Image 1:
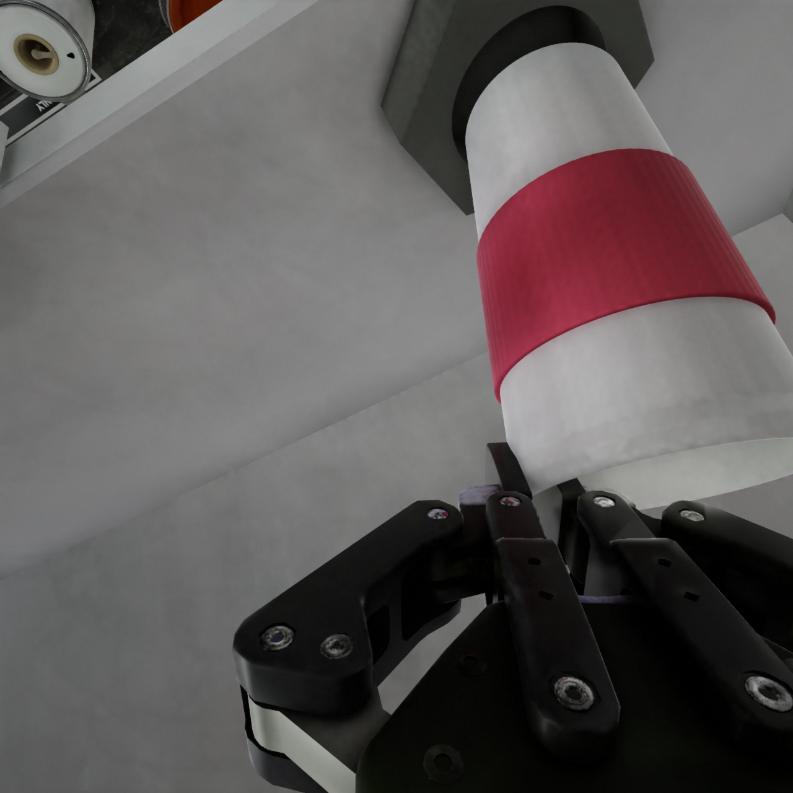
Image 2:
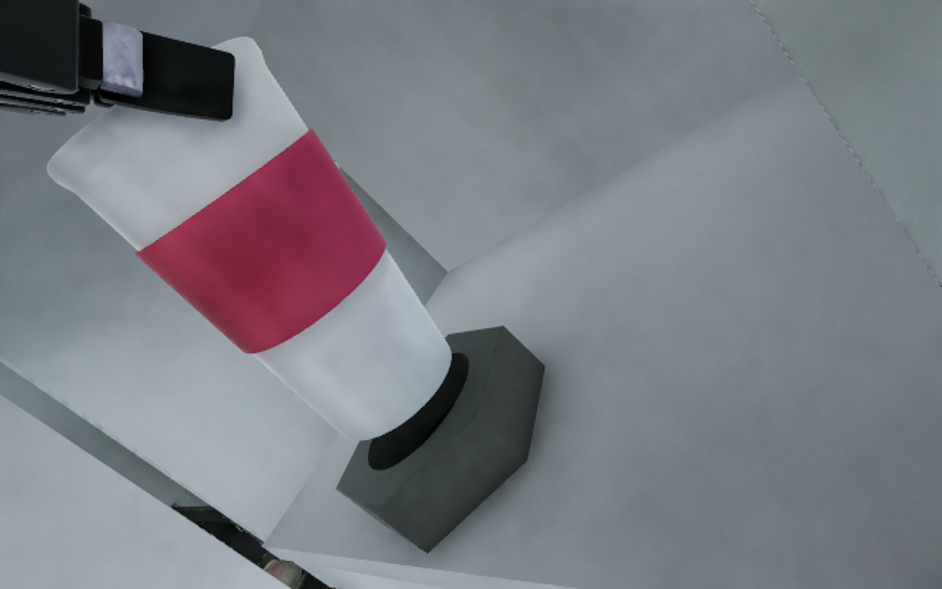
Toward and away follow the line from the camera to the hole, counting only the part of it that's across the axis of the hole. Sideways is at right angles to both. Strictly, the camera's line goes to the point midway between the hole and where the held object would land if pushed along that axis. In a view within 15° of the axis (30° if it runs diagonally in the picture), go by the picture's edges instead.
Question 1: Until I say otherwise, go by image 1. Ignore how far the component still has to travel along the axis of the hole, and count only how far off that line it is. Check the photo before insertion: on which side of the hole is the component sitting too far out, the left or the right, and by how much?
The left, 0.8 mm

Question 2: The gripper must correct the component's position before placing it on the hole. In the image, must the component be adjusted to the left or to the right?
To the right

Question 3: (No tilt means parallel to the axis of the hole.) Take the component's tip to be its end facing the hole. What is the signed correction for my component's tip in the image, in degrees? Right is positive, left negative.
-12°

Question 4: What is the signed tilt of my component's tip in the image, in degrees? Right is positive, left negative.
12°

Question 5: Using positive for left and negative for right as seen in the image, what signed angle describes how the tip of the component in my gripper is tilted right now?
-12°
